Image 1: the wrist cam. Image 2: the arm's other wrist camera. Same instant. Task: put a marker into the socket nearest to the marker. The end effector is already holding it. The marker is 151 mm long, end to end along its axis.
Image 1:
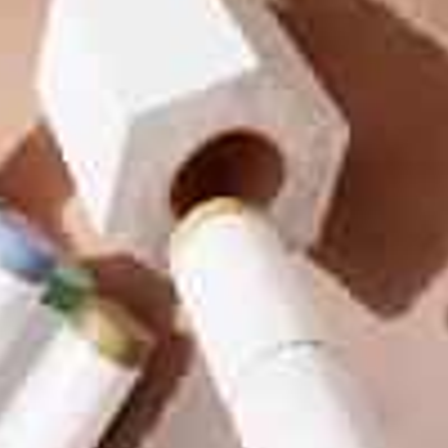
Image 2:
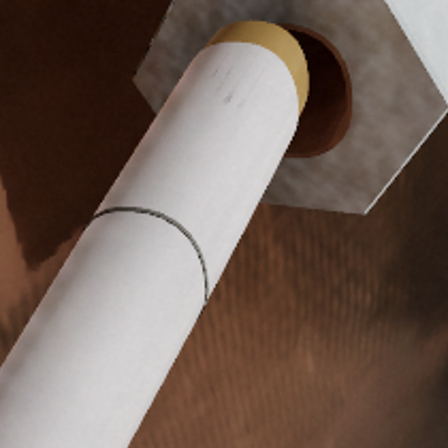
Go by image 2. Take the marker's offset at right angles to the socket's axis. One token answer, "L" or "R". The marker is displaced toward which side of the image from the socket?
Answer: L
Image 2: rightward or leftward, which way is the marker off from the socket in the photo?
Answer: leftward
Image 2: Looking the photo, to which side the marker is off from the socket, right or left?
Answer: Left
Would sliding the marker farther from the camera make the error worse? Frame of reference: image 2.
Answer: No
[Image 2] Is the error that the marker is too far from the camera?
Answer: No
